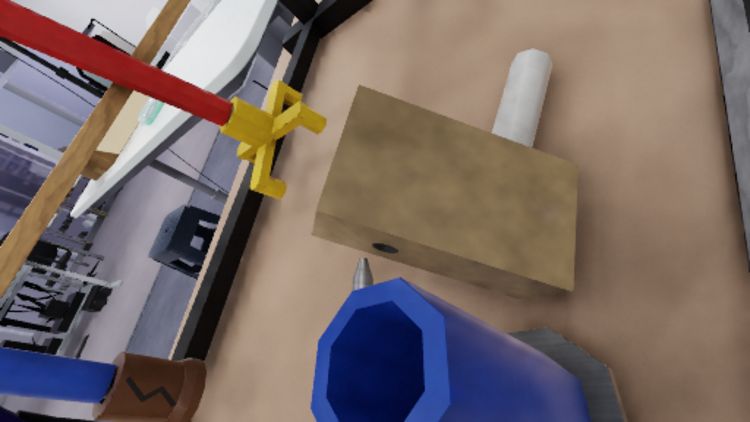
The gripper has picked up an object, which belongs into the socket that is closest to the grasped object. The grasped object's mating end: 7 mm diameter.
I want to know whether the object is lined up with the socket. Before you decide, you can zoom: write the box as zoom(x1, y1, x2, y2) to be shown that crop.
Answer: zoom(300, 180, 450, 330)
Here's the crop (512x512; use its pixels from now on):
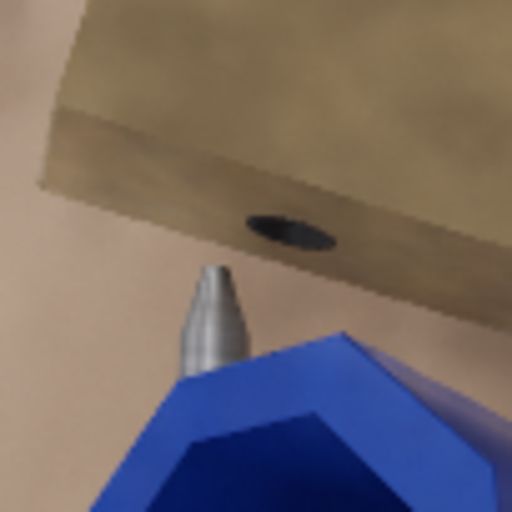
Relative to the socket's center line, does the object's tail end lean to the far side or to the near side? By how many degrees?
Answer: 3 degrees to the far side
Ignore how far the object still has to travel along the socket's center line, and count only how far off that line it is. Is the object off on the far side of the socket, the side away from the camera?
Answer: Yes
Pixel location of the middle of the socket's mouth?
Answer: (290, 233)
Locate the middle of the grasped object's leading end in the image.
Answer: (216, 267)
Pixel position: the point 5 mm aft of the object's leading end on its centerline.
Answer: (215, 317)
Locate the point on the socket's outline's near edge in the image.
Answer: (294, 222)
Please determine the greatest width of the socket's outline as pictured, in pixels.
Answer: 79
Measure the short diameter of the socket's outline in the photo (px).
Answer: 22
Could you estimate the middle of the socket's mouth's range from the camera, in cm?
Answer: 11.7 cm
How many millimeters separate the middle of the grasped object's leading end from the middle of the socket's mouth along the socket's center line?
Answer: 3.1 mm
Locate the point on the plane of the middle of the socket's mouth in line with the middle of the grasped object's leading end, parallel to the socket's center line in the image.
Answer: (223, 239)
